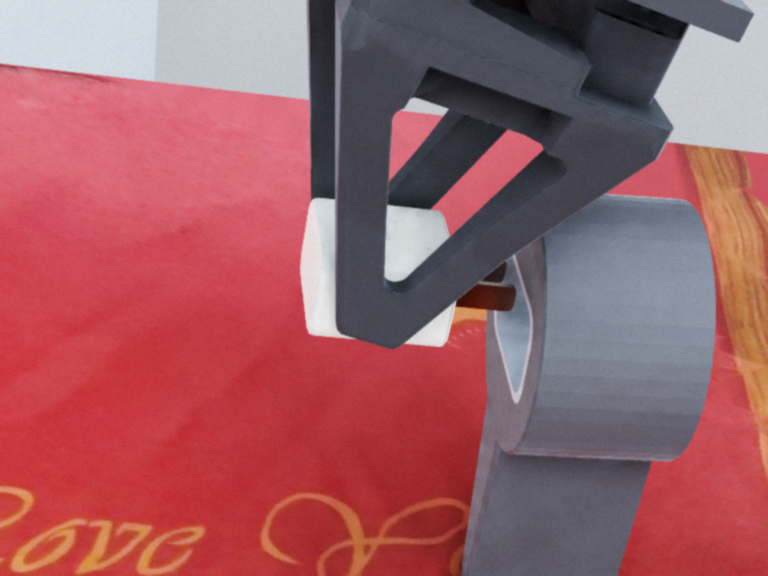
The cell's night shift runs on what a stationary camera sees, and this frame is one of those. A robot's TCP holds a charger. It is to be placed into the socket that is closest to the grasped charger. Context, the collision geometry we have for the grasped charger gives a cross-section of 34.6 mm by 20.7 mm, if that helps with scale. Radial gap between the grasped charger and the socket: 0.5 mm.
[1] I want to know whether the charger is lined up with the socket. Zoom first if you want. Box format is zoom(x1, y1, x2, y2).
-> zoom(200, 60, 570, 430)
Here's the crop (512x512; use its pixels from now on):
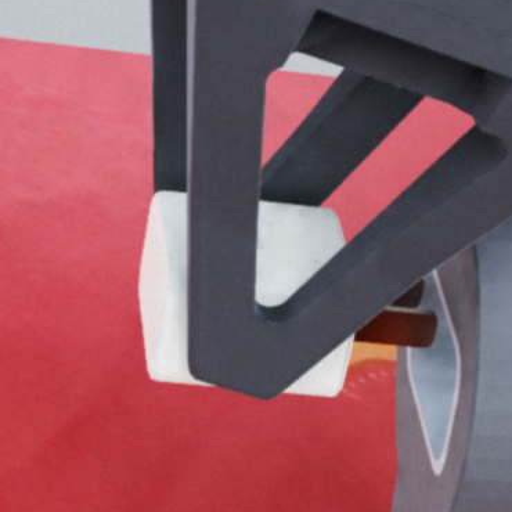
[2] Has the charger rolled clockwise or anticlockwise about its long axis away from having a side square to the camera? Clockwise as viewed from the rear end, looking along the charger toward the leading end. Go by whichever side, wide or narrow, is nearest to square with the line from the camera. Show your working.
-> Across its leading end, its midline runs from (424, 326) to (432, 293)
Square to the camera, that would run from (426, 329) to (430, 291)
So it's rolled about 29° clockwise
Answer: Clockwise
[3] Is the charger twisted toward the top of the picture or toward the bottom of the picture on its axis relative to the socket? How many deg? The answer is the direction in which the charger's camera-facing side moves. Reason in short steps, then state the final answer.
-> Across its leading end, its midline runs from (424, 326) to (432, 293)
Matched to the socket, that would run from (424, 326) to (432, 294)
So it's rolled about 2° toward the top of the picture
Answer: Up, 2°
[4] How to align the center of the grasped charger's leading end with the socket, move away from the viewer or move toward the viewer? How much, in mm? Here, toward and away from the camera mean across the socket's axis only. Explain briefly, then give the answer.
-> Leading end at (428, 310), socket at (432, 361)
Gap along the axis ≈ 3.3 mm
Pushed straight in, it lands at (447, 311)
Its miss has a component of 12.2 px toward the viewer
Scale that way ≈ 1.3 px/mm
Offset = 12.2 / 1.3 = 9.4 mm
Answer: Away, 9.4 mm
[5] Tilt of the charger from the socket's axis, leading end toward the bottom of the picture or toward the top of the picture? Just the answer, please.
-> Down
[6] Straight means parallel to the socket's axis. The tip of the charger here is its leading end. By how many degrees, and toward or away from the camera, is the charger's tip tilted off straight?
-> 2 degrees, away from the camera.
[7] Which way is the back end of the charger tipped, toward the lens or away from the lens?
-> Toward the lens
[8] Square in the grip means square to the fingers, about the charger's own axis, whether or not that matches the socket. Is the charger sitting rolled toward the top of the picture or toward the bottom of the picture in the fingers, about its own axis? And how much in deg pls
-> Down, 1°
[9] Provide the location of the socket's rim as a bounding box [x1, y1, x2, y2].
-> [410, 266, 456, 459]
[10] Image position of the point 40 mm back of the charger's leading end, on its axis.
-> (189, 286)
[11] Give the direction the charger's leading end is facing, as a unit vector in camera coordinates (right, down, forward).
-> [0.98, 0.10, 0.17]
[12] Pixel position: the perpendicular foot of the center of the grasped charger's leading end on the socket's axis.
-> (413, 359)
